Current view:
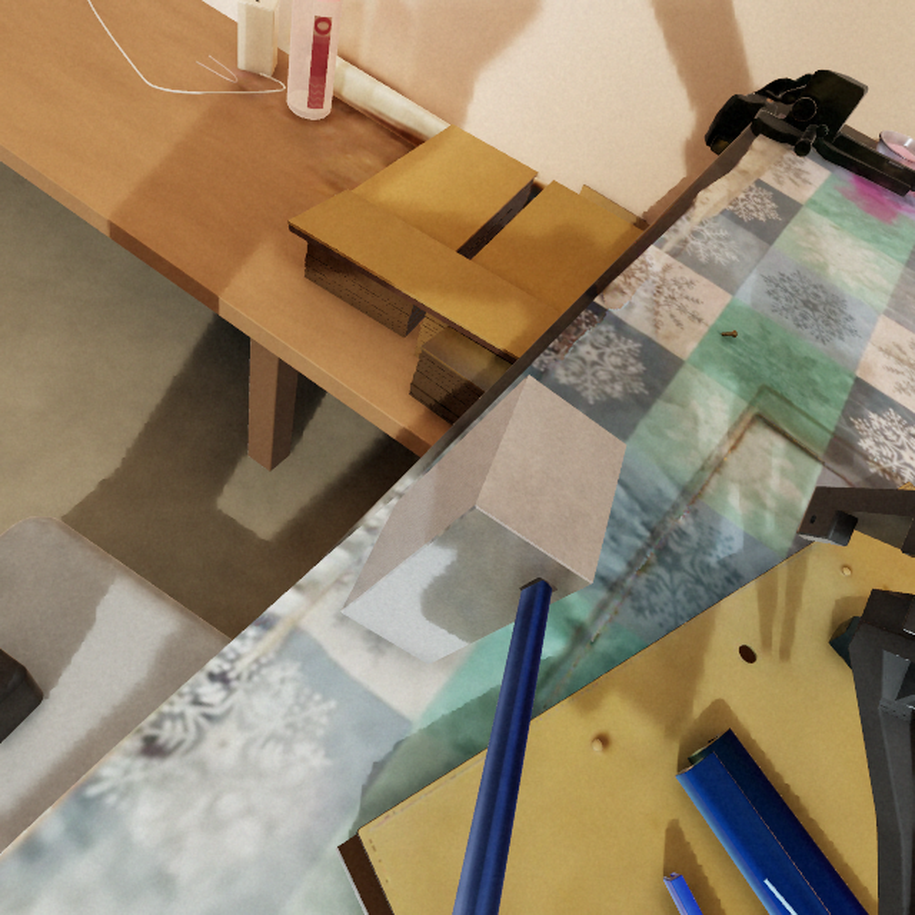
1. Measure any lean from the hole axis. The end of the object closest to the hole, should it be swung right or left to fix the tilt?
It should be swung right.
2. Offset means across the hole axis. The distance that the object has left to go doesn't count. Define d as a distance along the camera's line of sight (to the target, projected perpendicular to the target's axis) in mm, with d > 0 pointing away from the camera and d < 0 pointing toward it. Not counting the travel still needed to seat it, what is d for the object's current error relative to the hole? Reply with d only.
-4.5
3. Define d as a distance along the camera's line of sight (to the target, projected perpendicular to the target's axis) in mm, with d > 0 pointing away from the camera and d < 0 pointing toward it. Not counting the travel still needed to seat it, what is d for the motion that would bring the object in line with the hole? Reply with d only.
4.5
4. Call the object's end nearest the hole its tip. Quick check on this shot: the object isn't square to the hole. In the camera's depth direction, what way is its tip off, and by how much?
Away from the camera, 12°
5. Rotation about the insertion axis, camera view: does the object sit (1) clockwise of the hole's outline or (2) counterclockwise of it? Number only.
1
